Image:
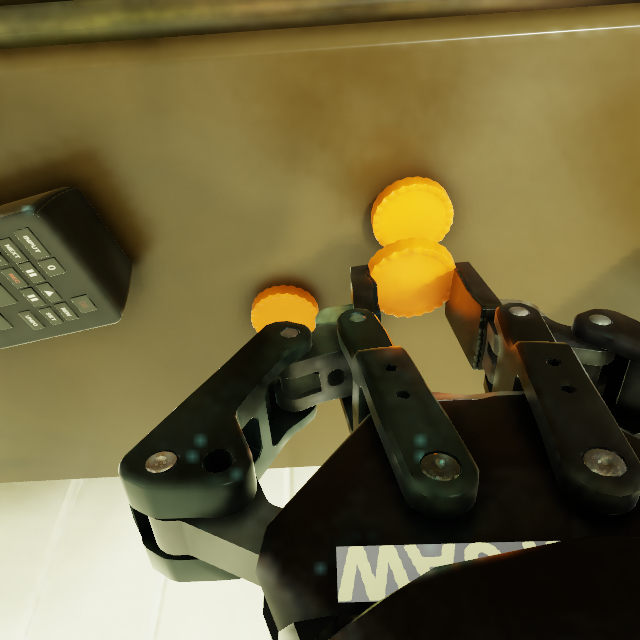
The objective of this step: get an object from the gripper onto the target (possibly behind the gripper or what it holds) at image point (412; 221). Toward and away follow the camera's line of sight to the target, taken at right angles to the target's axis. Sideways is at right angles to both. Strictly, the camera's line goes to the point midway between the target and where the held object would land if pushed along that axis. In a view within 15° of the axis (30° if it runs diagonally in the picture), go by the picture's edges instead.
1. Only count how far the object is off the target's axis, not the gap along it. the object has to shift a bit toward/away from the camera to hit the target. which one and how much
toward, 2 mm
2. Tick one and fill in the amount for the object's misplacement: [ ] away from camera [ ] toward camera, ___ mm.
Away from camera, 2 mm
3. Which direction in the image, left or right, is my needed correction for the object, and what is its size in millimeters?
Right, 7 mm
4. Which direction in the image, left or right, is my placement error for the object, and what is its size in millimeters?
Left, 7 mm
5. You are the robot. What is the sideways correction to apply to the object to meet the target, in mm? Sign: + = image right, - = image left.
+7 mm
